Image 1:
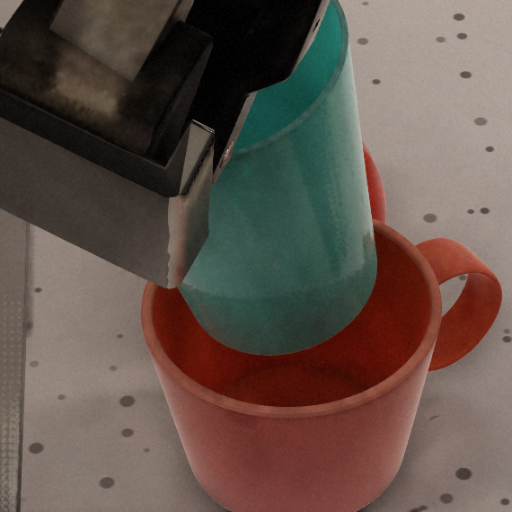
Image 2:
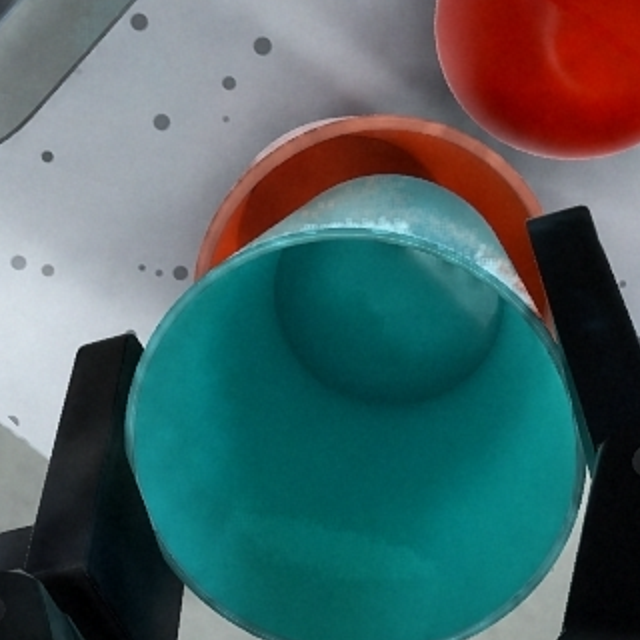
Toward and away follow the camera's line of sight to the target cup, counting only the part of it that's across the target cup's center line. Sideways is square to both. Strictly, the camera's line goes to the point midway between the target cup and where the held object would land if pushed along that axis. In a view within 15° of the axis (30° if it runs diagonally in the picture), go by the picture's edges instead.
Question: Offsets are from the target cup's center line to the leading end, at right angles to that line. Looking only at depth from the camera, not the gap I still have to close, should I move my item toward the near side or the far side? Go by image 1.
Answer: Toward the near side.
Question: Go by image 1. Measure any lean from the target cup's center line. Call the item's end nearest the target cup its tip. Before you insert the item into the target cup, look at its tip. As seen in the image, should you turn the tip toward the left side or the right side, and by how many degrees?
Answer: The left side, 10 degrees
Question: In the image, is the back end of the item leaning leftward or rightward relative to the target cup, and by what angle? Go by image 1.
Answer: Leftward, 10°
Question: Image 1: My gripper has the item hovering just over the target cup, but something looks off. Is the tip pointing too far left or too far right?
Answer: Too far right.
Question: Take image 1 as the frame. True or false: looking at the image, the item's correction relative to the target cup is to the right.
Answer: True
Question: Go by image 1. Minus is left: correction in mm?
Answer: 1.4 mm
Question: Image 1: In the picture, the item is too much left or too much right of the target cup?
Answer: Too much left
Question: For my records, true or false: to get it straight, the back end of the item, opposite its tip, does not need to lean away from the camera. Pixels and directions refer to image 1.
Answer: False
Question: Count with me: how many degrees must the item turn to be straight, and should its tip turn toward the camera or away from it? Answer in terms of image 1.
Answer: 8 degrees, toward the camera.
